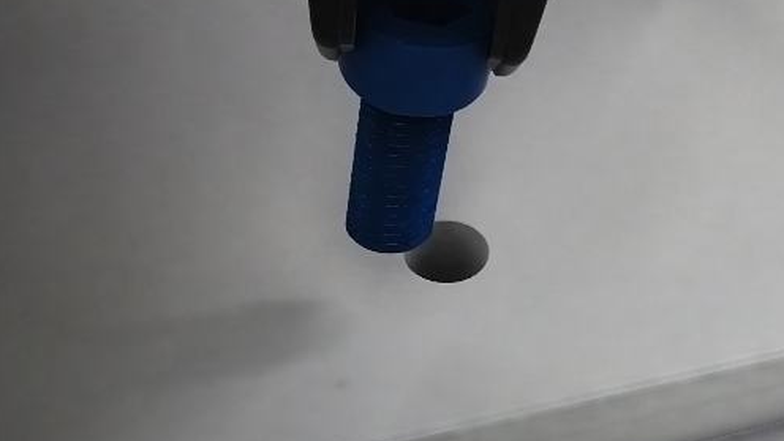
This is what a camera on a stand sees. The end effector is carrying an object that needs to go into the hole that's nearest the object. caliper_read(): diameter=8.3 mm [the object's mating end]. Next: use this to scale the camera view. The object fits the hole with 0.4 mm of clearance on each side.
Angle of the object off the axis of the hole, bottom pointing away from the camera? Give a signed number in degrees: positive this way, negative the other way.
+1.1
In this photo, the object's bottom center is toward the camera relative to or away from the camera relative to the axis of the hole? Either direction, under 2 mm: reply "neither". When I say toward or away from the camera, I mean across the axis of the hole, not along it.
Toward
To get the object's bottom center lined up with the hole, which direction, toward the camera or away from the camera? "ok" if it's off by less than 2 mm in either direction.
Away
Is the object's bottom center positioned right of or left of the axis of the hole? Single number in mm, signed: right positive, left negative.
-5.9
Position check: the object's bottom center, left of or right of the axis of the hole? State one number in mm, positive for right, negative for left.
-5.9
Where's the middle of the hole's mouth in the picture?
[446, 250]
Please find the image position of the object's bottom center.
[389, 225]
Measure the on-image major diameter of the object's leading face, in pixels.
87 px
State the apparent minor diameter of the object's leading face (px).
62 px
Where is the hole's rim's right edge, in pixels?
[488, 252]
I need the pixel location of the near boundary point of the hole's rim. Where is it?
[444, 281]
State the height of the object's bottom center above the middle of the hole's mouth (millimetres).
12.2 mm
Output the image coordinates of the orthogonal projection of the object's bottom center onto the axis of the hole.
[455, 168]
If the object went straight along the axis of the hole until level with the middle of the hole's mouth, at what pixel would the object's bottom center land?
[383, 309]
